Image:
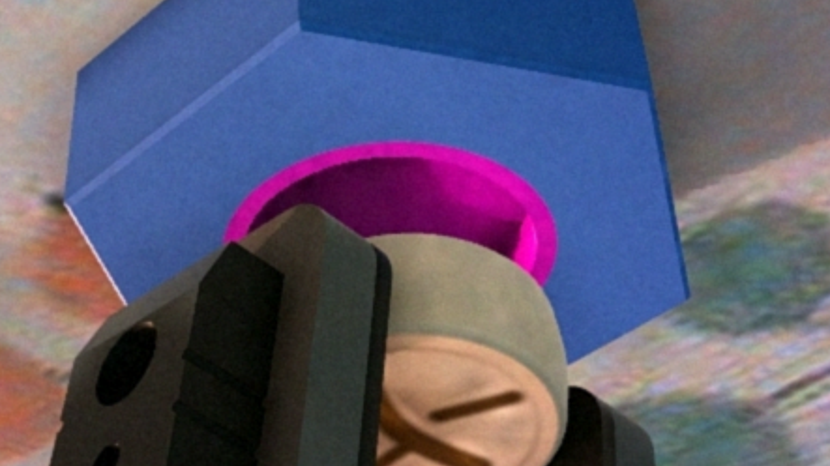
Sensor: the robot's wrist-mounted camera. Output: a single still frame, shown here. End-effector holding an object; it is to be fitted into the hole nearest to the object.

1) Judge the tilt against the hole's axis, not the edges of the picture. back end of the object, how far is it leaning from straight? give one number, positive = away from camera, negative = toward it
-4.3°
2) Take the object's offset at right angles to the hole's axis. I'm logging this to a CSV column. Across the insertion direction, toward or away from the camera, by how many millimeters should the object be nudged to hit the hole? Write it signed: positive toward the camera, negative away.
-6
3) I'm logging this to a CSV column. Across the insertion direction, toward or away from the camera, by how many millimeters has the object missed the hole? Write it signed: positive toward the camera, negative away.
6
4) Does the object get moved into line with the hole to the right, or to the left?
left
